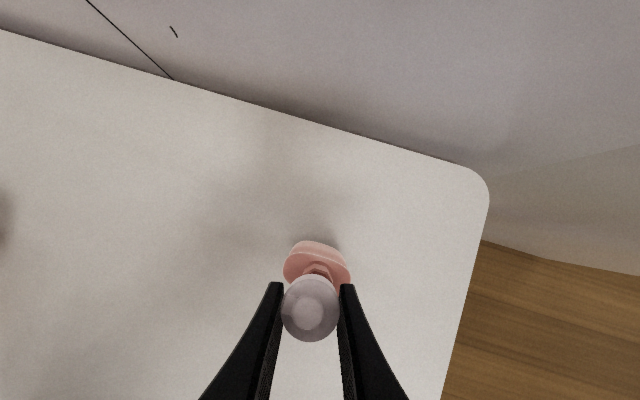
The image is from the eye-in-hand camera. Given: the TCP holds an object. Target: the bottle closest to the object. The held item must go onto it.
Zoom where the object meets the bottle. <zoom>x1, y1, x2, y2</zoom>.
<zoom>280, 250, 380, 350</zoom>
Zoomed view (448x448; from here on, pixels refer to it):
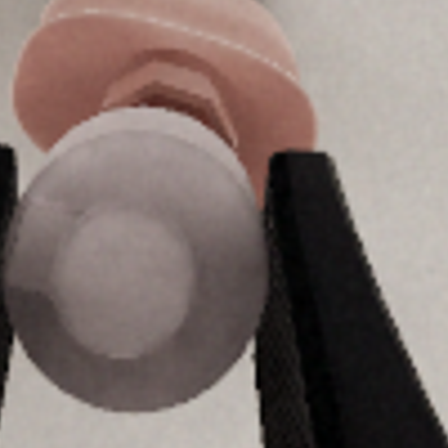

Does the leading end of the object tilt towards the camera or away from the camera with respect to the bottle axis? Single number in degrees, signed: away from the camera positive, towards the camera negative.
4

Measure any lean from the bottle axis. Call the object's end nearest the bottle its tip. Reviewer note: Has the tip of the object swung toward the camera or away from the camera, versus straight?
The tip has swung 4° away from the camera.
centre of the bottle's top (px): (161, 159)
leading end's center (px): (141, 226)
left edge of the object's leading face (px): (23, 214)
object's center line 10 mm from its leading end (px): (136, 257)
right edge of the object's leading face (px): (258, 237)
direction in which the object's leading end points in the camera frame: [0.01, 0.14, 0.99]
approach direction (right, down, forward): [0.00, 0.07, 1.00]
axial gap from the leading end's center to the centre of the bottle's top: 23.1 mm
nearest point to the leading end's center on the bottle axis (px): (156, 225)
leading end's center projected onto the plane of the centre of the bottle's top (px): (148, 160)
